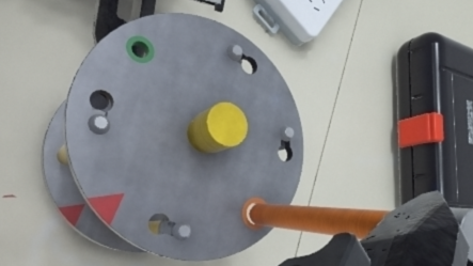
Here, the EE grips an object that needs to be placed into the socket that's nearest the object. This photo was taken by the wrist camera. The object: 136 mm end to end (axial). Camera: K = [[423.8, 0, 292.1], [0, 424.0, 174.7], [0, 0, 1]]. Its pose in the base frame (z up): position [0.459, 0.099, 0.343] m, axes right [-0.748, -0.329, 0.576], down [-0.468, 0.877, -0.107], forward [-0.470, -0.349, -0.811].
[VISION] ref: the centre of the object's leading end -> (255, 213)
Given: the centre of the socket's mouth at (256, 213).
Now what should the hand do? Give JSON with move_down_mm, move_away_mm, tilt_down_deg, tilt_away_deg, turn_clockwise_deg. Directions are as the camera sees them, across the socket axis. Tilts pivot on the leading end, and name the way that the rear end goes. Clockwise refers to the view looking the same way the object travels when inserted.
{"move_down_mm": -0.2, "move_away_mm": 1.8, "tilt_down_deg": -5, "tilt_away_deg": 1, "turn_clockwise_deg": 0}

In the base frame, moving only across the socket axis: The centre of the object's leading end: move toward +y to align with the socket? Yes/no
No

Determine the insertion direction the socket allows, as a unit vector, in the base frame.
[0.00, 0.00, -1.00]

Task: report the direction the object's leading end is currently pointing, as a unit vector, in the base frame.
[0.02, -0.08, -1.00]
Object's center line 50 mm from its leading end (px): (308, 219)
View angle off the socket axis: 30 degrees
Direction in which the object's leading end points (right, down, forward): [-0.56, 0.03, 0.83]
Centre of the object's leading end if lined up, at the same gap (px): (258, 213)
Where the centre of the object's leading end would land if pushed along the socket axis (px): (253, 214)
